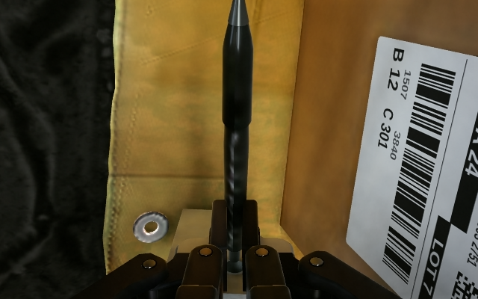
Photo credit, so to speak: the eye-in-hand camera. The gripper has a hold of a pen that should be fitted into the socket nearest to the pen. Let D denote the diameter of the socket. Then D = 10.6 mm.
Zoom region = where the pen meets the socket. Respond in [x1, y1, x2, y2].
[180, 190, 280, 290]
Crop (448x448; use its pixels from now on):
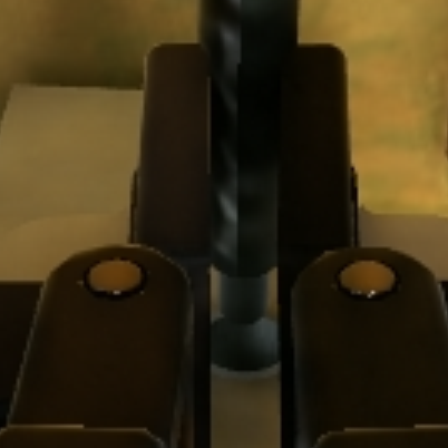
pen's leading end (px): (243, 302)
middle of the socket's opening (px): (244, 342)
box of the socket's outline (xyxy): [197, 314, 289, 371]
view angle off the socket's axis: 53 degrees
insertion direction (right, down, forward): [-0.03, 0.93, 0.38]
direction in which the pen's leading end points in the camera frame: [-0.02, 0.72, 0.70]
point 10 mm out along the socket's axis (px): (246, 269)
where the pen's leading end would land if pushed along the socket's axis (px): (242, 320)
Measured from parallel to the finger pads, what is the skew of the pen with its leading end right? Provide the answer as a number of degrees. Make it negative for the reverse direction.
-1
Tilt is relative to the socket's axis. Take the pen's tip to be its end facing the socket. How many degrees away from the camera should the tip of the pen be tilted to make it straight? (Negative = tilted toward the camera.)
-22°
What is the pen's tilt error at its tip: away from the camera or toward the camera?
The tip is off by 22° away from the camera.
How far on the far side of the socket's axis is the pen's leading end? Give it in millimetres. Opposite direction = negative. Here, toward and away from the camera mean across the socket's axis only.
4.2
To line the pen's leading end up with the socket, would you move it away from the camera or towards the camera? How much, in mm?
towards, 4.2 mm
